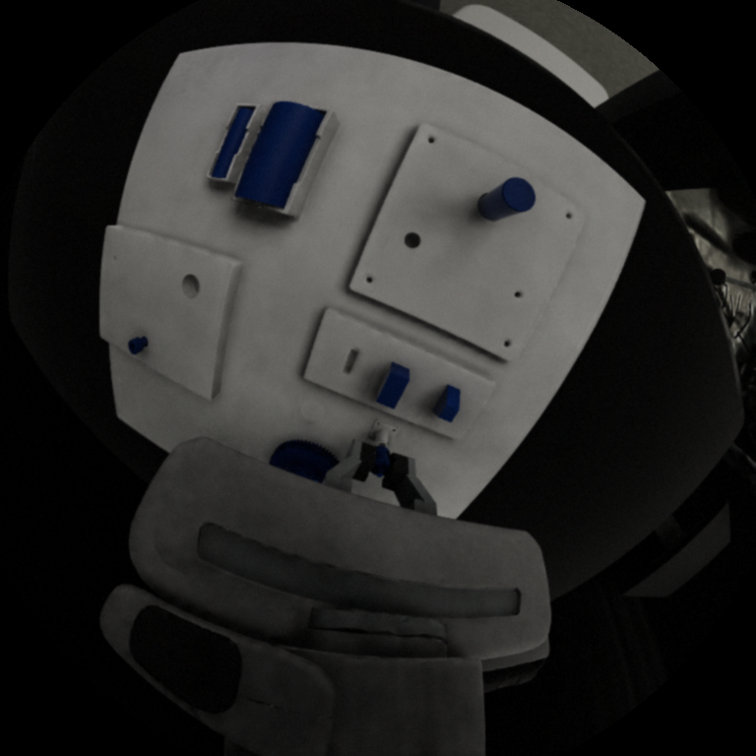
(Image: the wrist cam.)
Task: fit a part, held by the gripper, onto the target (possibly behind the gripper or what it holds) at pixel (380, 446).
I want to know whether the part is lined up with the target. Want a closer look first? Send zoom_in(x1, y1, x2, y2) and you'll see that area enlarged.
zoom_in(350, 410, 450, 510)
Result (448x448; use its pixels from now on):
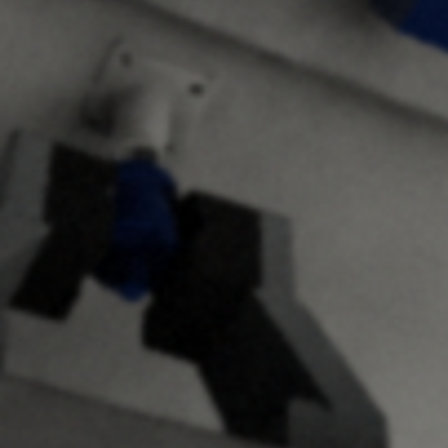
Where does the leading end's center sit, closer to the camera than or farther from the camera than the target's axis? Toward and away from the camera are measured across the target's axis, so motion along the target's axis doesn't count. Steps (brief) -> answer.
Leading end at (131, 196), target at (136, 161)
Gap along the axis ≈ 10.8 mm
Pushed straight on, it lands at (137, 150)
Its miss has a component of 11.0 px closer to the camera
Scale that way ≈ 5.25 px/mm
Offset = 11.0 / 5.25 = 2.1 mm
=> closer
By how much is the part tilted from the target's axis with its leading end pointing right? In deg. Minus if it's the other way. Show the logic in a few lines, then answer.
Leading end at (131, 196)
20 mm back along its center line: (132, 285)
If it were straight, that would be at (116, 292)
The difference has a component of 14.7 px right
At about 7.76 px/mm, that's 14.7 / 7.76 = 1.9 mm
Its back end leans asin(1.9 / 20) = 5° that way, so its leading end points left
=> -5
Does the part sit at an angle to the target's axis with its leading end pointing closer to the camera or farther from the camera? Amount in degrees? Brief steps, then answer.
If it were straight, the part would be seen about 40° from end-on
It's seen about 36° from end-on
Its back end leans 40 - 36 = 4° closer to the camera, so its leading end points farther from the camera
=> 4° farther
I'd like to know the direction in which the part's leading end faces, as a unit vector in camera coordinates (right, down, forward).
[-0.01, -0.35, 0.94]
